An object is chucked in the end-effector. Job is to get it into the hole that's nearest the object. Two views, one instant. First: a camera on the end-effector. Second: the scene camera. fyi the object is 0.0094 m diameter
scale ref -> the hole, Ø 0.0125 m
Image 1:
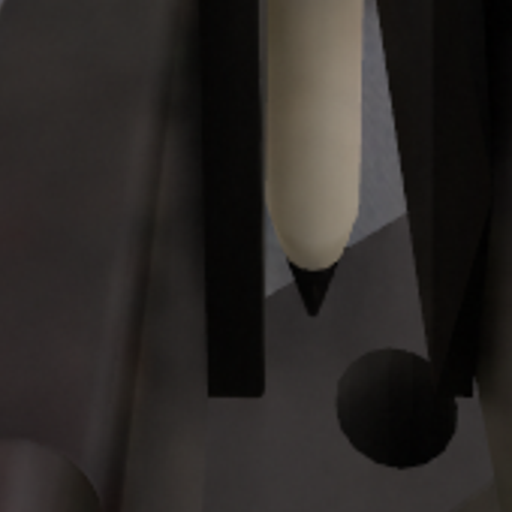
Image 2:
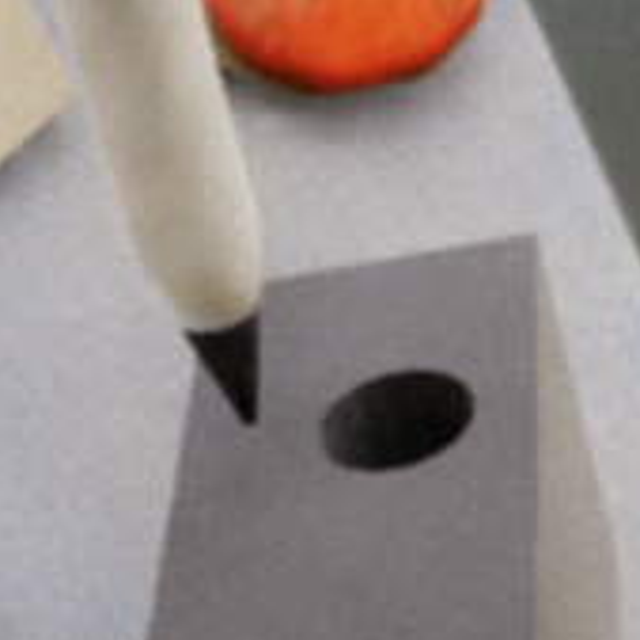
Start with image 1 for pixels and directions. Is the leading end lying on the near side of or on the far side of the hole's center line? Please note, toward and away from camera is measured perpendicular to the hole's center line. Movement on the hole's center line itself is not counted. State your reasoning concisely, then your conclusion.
Image 1: leading end at (312, 317), hole at (395, 405)
Image 2: leading end at (251, 427), hole at (396, 419)
Let g be the gap along the axis, d the offset away from image 1's camera, and s the offset to the right in image 1
s ≈ -8.9 mm
In image 1 it looks 7.0 mm out along the axis: 0.58 g + 0.81 d + 0.04 s = 7.0
In image 2 it looks 2.6 mm out along the axis: 0.82 g + 0.45 d + 0.37 s = 2.6
Solving: g = 3.6 mm, d = 6.5 mm
Answer: far side
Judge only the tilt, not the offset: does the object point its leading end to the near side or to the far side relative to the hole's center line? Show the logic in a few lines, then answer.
Leading end at (312, 317)
30 mm back along its center line: (312, 114)
If it were straight, that would be at (312, 100)
The difference has a component of 13.3 px to the near side
At about 7.8 px/mm, that's 13.3 / 7.8 = 1.7 mm
Its tail end leans asin(1.7 / 30) = 3° that way, so its leading end points to the far side
Answer: far side
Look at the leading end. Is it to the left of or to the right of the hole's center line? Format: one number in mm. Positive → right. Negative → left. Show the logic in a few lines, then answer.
Leading end at (312, 317), hole at (395, 405)
Gap along the axis ≈ 3.9 mm
Pushed straight in, it lands at (312, 342)
Its miss has a component of 84.3 px left
Scale that way ≈ 9.44 px/mm
Offset = 84.3 / 9.44 = 8.9 mm
Answer: -8.9
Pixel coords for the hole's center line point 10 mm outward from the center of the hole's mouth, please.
(398, 336)
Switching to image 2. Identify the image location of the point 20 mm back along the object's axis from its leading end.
(190, 216)
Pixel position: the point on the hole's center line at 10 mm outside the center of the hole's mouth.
(365, 316)
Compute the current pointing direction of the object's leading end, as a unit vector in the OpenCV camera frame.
[0.19, 0.77, 0.61]
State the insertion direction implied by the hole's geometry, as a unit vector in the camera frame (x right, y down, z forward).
[0.23, 0.79, 0.57]
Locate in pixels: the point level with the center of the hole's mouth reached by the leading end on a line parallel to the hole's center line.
(265, 466)
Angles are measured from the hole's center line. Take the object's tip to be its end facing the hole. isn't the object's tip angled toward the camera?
no
